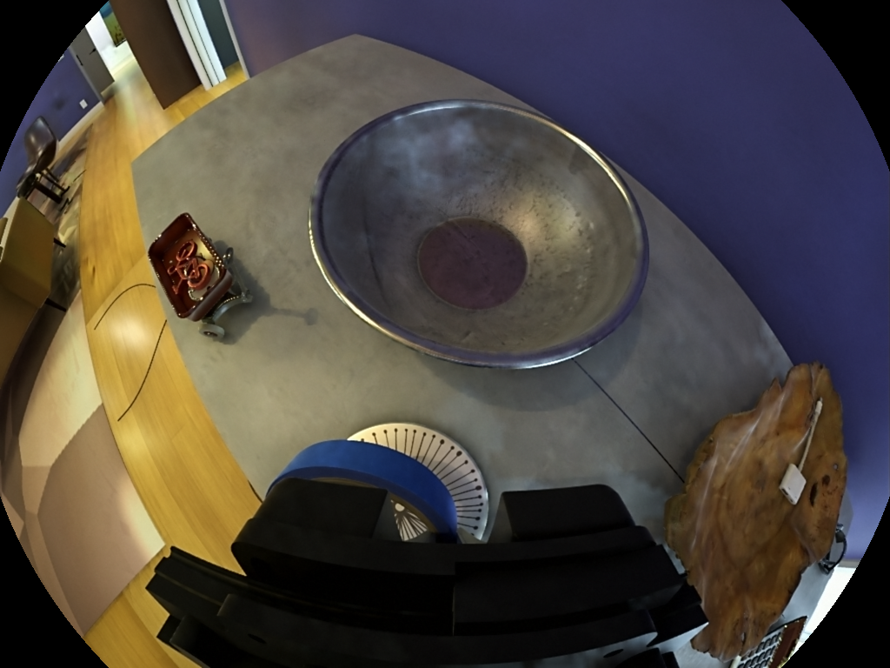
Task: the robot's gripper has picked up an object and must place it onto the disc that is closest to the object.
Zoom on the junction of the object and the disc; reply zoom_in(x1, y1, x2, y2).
zoom_in(160, 238, 590, 668)
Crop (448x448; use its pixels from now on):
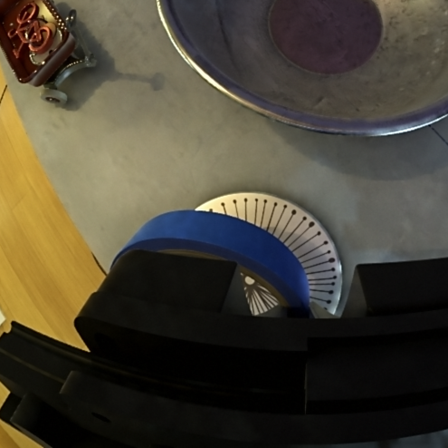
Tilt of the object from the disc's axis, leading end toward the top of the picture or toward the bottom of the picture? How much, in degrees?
28° up
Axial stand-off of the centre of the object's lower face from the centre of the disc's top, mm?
Hard to tell from nearly end-on: probably 18 to 39 mm. A look from the side would settle it.
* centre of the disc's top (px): (249, 280)
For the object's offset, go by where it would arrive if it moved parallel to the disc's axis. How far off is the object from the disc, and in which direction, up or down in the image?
2 mm down
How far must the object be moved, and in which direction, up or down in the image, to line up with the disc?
2 mm up
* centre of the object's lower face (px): (213, 291)
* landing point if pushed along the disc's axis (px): (221, 282)
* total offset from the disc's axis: 16 mm
